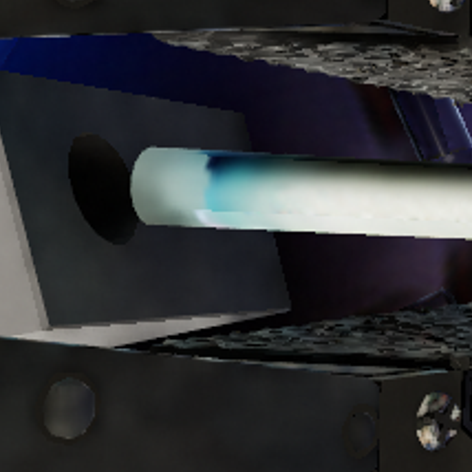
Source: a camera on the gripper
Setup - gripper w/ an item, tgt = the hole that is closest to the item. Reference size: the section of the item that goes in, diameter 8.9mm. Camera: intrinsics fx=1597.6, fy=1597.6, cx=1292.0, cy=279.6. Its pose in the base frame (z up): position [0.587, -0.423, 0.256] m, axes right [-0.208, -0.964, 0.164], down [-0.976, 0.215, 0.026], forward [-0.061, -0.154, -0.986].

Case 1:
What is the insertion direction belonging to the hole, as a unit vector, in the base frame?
[0.00, 1.00, 0.00]
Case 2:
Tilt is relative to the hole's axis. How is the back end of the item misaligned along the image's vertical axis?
Tilted down
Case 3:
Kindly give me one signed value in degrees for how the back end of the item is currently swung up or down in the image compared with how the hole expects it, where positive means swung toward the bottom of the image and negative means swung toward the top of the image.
+15°
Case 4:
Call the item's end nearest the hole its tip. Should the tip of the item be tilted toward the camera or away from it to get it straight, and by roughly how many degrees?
Toward the camera, 2°
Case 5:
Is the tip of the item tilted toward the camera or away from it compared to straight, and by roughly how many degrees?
Away from the camera, 2°
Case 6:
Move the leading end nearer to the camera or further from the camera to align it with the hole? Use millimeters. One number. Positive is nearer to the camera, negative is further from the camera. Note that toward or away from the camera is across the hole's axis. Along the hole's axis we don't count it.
-2.3
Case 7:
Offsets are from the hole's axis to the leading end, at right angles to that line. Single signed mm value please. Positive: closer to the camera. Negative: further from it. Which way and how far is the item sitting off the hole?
2.3
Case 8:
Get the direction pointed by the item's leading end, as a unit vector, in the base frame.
[0.26, 0.97, -0.01]
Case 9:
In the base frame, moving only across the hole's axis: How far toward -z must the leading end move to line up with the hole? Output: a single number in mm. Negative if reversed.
2.2
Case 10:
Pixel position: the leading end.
(152, 186)
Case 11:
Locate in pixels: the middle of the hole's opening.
(104, 188)
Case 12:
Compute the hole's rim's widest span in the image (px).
116
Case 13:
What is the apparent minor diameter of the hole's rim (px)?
60
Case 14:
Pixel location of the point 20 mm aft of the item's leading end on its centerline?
(340, 194)
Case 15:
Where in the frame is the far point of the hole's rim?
(133, 183)
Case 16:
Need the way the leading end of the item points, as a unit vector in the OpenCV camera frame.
[-0.99, -0.04, -0.16]
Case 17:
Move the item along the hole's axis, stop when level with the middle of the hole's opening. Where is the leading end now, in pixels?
(95, 196)
